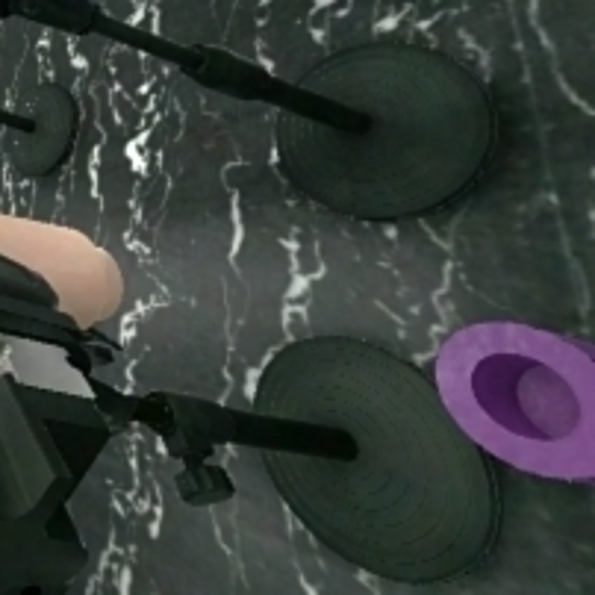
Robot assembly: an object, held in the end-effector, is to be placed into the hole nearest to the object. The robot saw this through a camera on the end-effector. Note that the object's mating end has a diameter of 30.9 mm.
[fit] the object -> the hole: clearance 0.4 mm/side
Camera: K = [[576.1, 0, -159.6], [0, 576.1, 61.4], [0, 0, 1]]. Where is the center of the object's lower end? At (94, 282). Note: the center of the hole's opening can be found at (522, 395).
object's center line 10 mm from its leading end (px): (71, 279)
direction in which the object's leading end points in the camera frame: [0.89, 0.24, 0.38]
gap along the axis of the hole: 221.8 mm
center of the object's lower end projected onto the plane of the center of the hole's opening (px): (520, 382)

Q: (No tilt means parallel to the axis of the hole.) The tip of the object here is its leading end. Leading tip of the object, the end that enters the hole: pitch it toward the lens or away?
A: Toward the lens

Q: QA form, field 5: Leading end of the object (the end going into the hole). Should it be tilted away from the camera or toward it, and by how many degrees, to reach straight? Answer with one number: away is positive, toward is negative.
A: -6°
